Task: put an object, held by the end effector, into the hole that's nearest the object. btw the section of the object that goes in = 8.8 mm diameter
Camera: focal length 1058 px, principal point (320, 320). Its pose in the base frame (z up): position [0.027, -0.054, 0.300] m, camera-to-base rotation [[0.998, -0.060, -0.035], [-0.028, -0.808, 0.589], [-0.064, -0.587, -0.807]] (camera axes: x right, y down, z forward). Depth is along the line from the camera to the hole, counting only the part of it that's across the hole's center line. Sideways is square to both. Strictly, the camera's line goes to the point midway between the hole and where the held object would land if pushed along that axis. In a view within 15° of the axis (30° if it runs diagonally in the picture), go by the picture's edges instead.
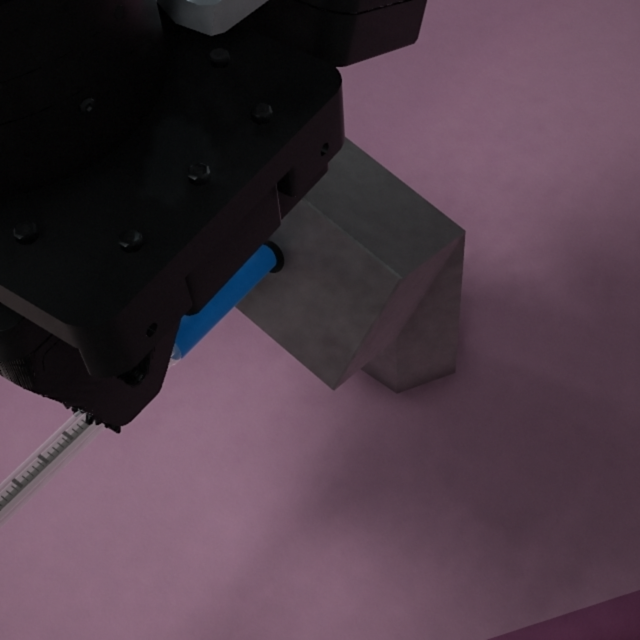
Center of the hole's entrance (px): (269, 256)
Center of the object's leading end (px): (266, 253)
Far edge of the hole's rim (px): (258, 263)
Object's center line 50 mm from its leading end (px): (144, 369)
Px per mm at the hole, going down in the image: 3.6
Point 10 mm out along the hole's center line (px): (248, 269)
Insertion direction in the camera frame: [0.54, -0.40, 0.74]
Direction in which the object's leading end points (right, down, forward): [0.58, -0.61, 0.54]
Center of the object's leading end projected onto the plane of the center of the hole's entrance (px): (270, 251)

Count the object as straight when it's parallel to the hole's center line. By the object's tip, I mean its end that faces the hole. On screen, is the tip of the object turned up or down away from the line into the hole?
up

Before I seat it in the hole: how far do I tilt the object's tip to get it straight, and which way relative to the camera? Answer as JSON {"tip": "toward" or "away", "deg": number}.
{"tip": "away", "deg": 13}

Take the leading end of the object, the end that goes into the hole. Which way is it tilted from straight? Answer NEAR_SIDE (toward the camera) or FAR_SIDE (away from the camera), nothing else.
NEAR_SIDE

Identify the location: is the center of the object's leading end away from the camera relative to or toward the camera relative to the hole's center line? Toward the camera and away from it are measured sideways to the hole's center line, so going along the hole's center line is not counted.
Toward

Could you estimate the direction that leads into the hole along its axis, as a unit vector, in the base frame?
[0.54, 0.74, -0.40]

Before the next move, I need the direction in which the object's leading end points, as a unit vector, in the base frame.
[0.60, 0.79, -0.12]

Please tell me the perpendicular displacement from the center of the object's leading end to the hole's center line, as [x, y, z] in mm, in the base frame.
[-0.3, -0.6, -1.5]
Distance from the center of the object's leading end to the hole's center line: 1.6 mm
